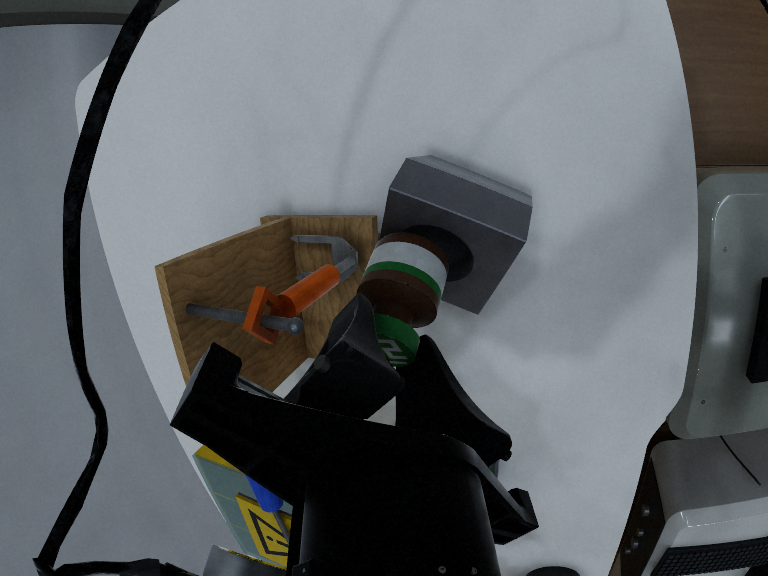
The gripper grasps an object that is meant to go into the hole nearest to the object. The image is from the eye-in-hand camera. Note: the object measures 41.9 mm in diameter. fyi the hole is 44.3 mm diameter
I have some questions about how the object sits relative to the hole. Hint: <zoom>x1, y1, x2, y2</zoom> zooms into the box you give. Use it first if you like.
<zoom>330, 170, 530, 370</zoom>
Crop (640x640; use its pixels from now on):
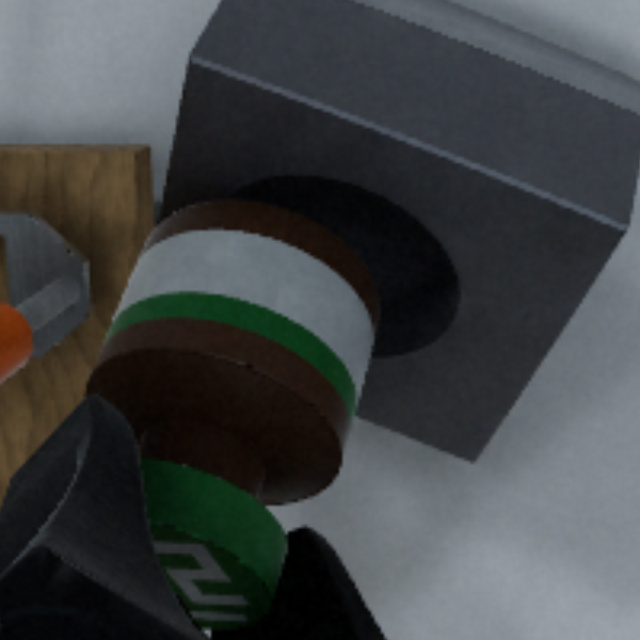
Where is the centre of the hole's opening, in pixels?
(332, 272)
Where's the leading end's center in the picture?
(262, 281)
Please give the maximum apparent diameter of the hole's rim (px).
261 px
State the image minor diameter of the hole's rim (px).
166 px
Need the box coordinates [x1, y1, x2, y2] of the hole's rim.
[210, 175, 459, 357]
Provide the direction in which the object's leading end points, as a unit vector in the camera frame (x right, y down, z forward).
[0.29, -0.79, 0.55]
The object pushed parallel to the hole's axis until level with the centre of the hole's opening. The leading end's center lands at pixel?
(269, 264)
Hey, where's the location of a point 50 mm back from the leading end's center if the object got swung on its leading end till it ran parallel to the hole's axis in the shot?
(154, 524)
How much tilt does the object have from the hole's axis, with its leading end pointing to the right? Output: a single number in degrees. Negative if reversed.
-4
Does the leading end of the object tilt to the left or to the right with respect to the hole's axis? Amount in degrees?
Left, 4°
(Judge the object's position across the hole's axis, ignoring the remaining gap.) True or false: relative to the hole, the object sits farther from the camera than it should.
True
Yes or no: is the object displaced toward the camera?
No
